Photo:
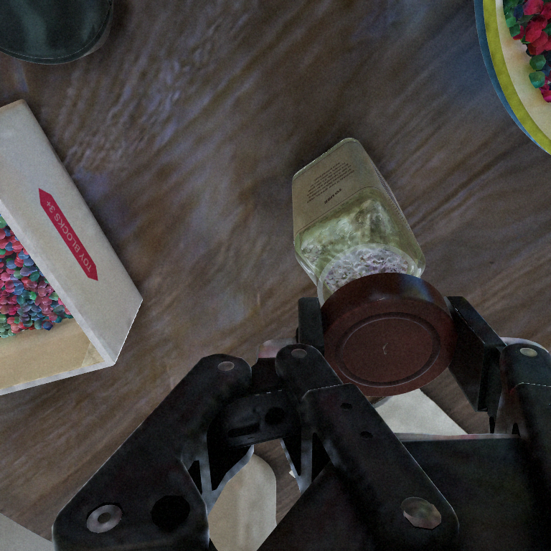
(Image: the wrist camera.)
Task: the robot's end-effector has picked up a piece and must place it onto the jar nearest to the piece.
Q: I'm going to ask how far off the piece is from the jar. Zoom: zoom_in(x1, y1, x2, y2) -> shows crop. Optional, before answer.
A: zoom_in(240, 180, 480, 420)
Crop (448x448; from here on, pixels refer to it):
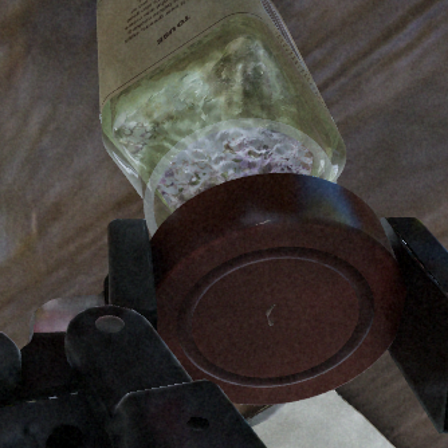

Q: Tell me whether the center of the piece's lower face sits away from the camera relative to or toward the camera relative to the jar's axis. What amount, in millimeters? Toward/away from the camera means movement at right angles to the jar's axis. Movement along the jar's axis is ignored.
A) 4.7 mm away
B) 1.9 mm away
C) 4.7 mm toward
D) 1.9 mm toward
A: B

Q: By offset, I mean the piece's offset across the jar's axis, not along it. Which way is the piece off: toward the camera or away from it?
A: Away from the camera, 1.9 mm.

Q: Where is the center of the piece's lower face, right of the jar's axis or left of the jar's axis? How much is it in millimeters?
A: 0.6 mm right

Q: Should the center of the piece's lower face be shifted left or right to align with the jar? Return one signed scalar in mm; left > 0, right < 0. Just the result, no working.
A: 0.6

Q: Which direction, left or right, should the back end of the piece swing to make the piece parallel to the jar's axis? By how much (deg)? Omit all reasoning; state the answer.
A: 1° right

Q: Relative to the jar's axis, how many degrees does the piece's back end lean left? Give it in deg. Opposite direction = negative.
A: 1

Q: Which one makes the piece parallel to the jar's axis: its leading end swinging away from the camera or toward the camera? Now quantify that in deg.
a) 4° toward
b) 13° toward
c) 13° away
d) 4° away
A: d

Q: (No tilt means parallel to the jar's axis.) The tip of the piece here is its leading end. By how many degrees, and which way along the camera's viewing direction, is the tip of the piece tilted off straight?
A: 4° toward the camera
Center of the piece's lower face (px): [262, 271]
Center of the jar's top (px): [240, 202]
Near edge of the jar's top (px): [217, 121]
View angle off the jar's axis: 35°
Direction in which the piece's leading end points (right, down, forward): [0.01, -0.60, 0.80]
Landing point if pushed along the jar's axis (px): [245, 209]
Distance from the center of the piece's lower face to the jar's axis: 2.0 mm
